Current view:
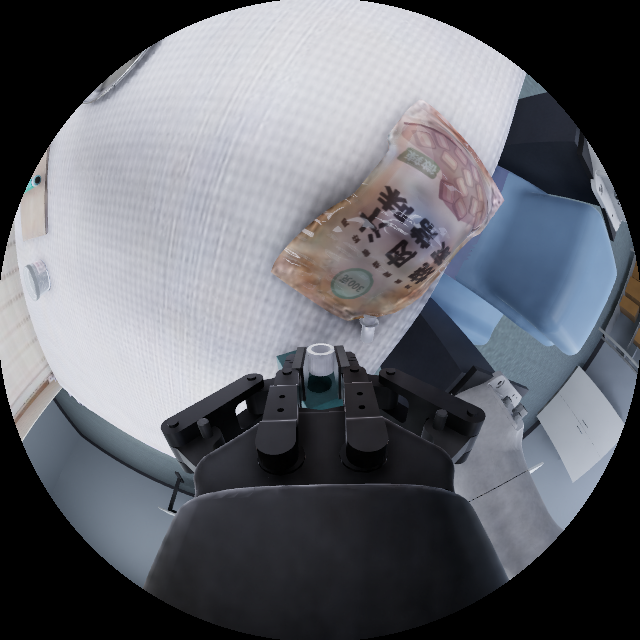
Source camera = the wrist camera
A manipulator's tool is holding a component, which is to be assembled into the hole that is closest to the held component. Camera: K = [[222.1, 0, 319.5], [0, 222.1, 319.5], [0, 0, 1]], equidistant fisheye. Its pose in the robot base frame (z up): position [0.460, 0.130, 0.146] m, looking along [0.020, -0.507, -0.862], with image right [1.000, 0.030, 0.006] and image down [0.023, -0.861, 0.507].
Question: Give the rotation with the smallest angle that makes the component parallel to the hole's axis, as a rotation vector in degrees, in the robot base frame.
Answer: [13, 0, -1]
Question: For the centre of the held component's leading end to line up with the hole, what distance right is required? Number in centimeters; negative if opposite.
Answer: -0.2
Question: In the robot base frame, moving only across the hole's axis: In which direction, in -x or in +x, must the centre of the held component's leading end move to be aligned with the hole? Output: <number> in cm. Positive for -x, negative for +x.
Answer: 0.2
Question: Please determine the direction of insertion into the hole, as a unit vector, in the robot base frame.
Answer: [0.03, -1.00, 0.00]
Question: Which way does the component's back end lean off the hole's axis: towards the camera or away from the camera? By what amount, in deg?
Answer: away, 13.3°
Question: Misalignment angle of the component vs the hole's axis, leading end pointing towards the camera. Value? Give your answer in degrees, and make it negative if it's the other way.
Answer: 13.3
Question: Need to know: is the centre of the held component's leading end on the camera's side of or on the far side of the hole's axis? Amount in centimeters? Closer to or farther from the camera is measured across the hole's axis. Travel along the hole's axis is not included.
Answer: camera's side, 0.1 cm
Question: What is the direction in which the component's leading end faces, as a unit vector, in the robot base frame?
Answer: [0.04, -0.97, 0.23]
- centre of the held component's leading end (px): [321, 369]
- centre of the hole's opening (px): [318, 382]
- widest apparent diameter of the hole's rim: 26 px
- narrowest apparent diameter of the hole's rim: 19 px
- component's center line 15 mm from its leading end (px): [320, 350]
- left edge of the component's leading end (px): [307, 369]
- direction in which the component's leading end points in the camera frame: [0.01, 0.96, 0.29]
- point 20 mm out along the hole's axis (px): [318, 363]
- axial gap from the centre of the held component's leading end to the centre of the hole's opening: 1.4 cm
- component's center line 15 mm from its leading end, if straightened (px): [321, 353]
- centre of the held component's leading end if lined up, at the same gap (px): [318, 369]
